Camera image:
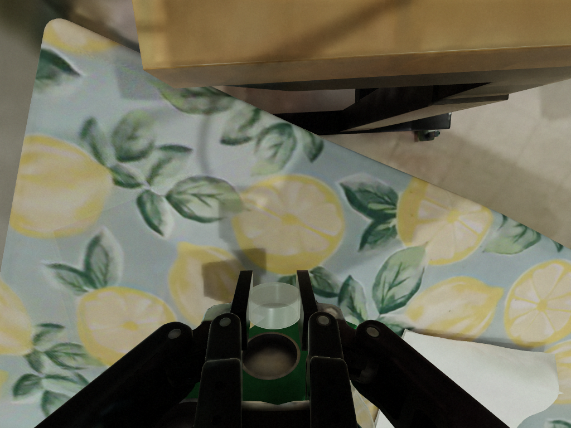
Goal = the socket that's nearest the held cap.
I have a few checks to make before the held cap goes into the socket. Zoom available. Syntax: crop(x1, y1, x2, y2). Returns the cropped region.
crop(210, 268, 370, 428)
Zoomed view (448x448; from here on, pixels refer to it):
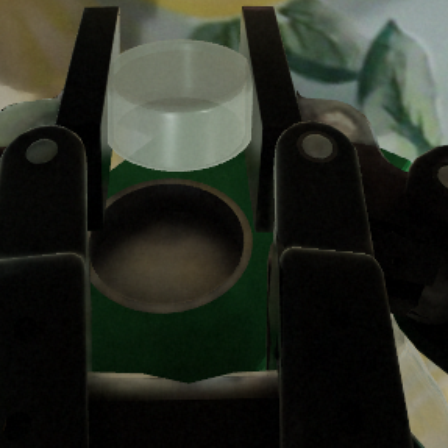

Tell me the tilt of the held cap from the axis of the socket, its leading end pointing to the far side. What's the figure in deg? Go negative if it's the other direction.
-5

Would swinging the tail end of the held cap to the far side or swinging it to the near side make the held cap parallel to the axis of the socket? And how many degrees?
5° to the near side

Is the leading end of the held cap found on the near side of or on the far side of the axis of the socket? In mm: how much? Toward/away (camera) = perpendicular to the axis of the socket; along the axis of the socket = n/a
4.1 mm to the near side

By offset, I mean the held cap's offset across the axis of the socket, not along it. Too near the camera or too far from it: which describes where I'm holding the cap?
Too near the camera.
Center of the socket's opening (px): [166, 237]
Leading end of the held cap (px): [179, 129]
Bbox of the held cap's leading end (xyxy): [103, 92, 254, 175]
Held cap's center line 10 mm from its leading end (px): [179, 78]
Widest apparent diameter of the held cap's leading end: 151 px
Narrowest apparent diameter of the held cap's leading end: 82 px
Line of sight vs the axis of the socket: 47°
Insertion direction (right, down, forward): [-0.01, 0.97, 0.24]
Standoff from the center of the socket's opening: 27.6 mm
